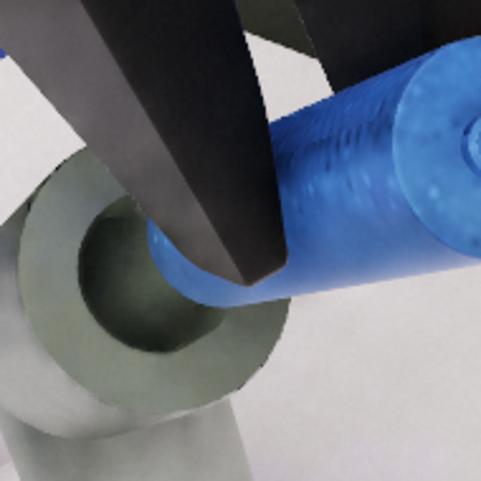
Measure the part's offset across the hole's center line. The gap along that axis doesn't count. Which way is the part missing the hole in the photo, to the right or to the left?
It's missing it to the right.
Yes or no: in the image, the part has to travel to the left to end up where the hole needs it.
Yes
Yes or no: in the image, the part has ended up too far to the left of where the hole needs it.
No
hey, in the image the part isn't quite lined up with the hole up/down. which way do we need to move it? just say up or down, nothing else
down
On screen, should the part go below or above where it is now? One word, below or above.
below
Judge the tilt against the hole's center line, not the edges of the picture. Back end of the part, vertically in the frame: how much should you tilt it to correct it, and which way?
5.4°, up
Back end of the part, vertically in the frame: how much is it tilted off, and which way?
5.4°, down
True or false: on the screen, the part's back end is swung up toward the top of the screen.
False
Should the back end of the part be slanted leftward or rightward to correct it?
It should be slanted leftward.
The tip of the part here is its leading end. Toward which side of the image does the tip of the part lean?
Left
